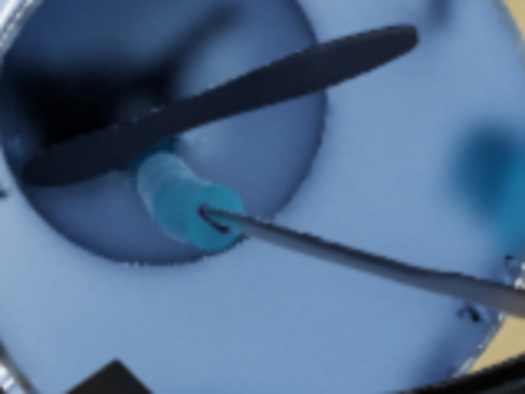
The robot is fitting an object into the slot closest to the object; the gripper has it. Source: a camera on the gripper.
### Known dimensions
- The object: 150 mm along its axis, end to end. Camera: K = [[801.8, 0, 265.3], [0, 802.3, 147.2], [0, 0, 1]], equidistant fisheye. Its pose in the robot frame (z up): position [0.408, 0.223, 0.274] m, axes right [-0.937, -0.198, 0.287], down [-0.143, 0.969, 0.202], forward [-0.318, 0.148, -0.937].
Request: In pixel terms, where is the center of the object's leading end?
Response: (209, 214)

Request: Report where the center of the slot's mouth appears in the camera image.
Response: (215, 218)

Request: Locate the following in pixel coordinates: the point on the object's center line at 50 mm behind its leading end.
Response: (311, 245)

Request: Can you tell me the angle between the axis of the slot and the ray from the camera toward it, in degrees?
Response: 32 degrees

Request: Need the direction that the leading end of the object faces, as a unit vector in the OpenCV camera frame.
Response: [-0.56, -0.09, 0.82]

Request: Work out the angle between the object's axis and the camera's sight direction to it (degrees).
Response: 32 degrees

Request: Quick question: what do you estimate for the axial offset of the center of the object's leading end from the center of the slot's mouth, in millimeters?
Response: 1 mm

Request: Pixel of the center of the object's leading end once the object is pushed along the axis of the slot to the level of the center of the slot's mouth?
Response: (208, 213)

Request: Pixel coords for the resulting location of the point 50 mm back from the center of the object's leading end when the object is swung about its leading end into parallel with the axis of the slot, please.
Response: (308, 248)

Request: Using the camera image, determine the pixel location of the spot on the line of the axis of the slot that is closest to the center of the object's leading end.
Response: (216, 219)

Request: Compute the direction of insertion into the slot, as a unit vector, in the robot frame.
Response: [0.26, 0.13, -0.96]

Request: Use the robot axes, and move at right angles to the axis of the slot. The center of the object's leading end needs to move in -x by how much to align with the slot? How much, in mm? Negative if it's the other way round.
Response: 2

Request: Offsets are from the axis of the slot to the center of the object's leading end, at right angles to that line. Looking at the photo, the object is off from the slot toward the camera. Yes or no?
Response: Yes

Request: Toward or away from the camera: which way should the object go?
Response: Away from the camera

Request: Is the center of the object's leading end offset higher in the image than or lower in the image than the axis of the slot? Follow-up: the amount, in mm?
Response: higher, 1 mm

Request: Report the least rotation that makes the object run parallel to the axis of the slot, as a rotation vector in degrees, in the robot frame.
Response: [-1, 1, 0]

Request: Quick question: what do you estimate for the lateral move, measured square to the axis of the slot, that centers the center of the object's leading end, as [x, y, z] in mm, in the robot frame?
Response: [-2.3, 1.4, -0.4]

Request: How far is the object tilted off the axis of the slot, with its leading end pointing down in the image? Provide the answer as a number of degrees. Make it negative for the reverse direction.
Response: 1

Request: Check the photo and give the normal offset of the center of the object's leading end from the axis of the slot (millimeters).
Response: 3 mm

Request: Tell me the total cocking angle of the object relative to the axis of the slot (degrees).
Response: 1 degree
